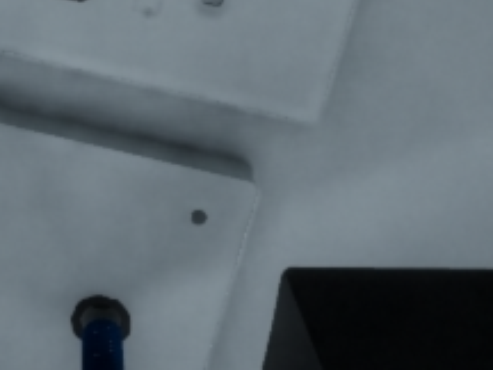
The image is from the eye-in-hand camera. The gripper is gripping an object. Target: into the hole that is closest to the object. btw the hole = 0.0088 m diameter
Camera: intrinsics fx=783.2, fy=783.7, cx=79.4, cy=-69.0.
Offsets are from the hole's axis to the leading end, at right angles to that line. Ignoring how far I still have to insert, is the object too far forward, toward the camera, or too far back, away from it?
It's too far forward.

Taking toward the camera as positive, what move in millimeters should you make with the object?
-2 mm

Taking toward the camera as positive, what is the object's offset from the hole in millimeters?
2 mm
